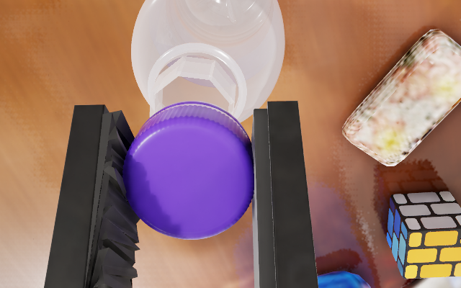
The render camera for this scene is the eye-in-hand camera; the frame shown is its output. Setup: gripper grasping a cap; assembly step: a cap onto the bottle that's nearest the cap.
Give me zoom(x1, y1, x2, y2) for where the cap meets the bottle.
zoom(90, 30, 340, 280)
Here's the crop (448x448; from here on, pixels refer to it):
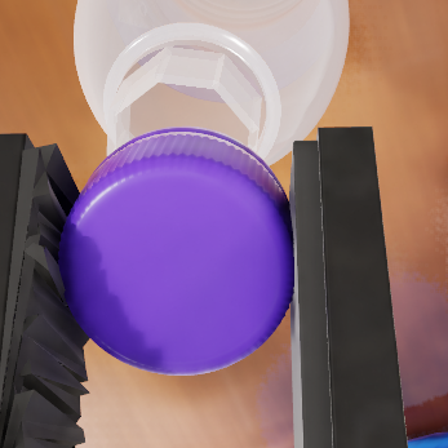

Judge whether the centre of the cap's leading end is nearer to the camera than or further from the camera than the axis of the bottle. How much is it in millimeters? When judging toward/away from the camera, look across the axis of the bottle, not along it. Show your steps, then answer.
Leading end at (186, 227), bottle at (181, 147)
Gap along the axis ≈ 15.1 mm
Pushed straight on, it lands at (196, 179)
Its miss has a component of 27.8 px further from the camera
Scale that way ≈ 5.73 px/mm
Offset = 27.8 / 5.73 = 4.9 mm
Answer: 4.9 mm further

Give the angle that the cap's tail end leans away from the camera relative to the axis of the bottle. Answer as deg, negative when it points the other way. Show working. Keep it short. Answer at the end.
If it were straight, the cap would be seen about 31° from end-on
It's seen about 21° from end-on
Its tail end leans 31 - 21 = 10° nearer to the camera, so its leading end points further from the camera
Answer: -10

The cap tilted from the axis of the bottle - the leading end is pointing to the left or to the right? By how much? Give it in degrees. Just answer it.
0°
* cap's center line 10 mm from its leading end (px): (181, 254)
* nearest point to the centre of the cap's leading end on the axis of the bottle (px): (169, 192)
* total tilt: 10°
